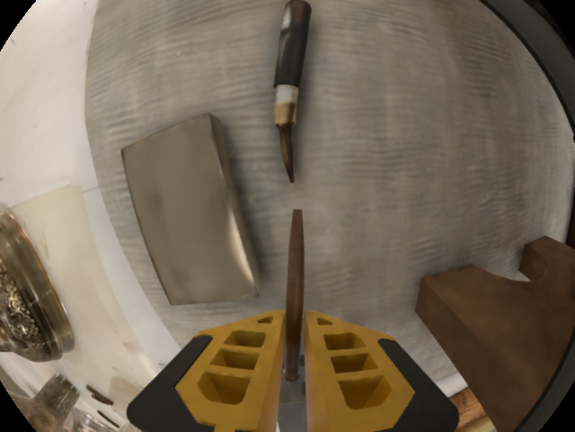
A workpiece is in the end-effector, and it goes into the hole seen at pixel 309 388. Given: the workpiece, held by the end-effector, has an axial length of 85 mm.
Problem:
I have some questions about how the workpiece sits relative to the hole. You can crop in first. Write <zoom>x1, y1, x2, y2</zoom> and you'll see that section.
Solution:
<zoom>230, 320, 340, 430</zoom>
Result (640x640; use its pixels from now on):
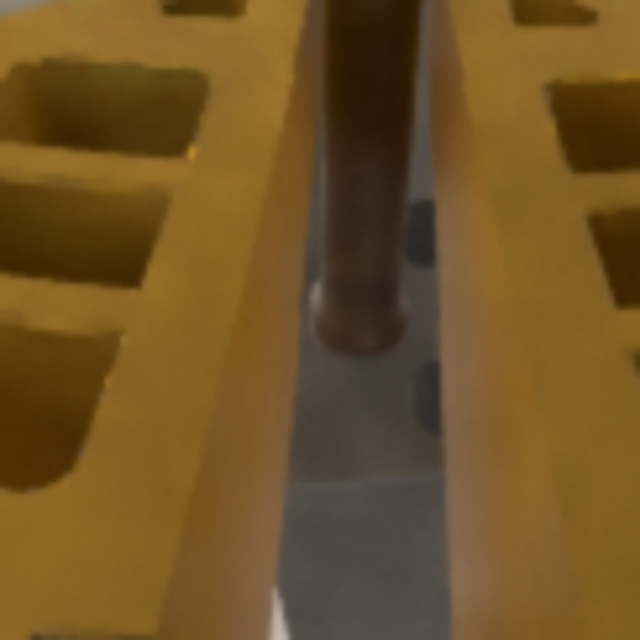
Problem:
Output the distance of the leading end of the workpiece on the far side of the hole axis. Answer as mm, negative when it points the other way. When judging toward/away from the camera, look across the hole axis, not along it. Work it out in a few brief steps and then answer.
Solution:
Leading end at (358, 326), hole at (464, 394)
Gap along the axis ≈ 18.5 mm
Pushed straight in, it lands at (366, 427)
Its miss has a component of 30.5 px towards the camera
Scale that way ≈ 8.12 px/mm
Offset = 30.5 / 8.12 = 3.8 mm
Answer: -3.8
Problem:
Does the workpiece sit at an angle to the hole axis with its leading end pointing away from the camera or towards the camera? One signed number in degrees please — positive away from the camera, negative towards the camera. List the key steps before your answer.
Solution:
If it were straight, the workpiece would be seen about 35° from end-on
It's seen about 35° from end-on
Its tail end leans 35 - 35 = 0°
Answer: 0
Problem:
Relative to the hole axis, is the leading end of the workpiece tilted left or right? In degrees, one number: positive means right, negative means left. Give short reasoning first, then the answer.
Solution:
Leading end at (358, 326)
30 mm back along its center line: (368, 99)
If it were straight, that would be at (342, 97)
The difference has a component of 26.2 px right
At about 13.88 px/mm, that's 26.2 / 13.88 = 1.9 mm
Its tail end leans asin(1.9 / 30) = 4° that way, so its leading end points left
Answer: -4
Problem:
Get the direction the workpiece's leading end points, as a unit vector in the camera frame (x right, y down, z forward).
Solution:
[-0.01, 0.96, 0.26]
